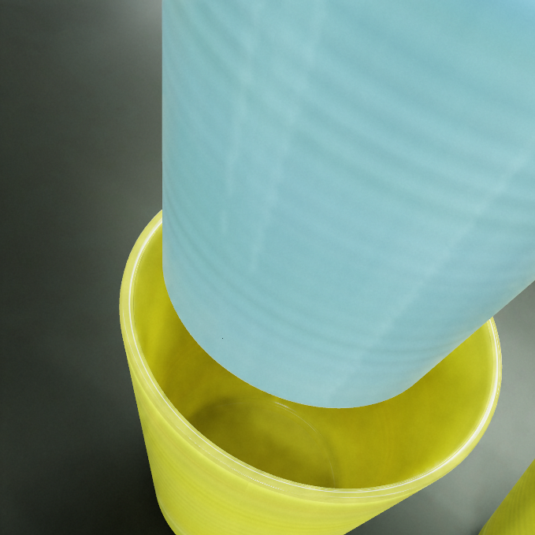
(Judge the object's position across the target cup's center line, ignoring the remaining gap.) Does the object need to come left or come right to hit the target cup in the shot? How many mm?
Right, 5.5 mm
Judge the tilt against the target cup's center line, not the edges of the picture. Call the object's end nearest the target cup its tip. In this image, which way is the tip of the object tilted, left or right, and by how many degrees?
Left, 2 degrees
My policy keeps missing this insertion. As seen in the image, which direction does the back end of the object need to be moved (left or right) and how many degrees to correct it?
Left, 2 degrees
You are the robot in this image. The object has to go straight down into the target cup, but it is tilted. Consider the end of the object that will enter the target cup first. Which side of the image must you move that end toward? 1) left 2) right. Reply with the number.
2
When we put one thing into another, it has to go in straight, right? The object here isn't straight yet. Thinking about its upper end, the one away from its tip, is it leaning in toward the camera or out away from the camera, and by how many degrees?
Out away from the camera, 4 degrees.
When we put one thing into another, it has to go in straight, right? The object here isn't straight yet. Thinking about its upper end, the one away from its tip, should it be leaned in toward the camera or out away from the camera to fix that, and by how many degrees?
In toward the camera, 4 degrees.
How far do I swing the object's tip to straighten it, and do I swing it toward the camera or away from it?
4°, away from the camera
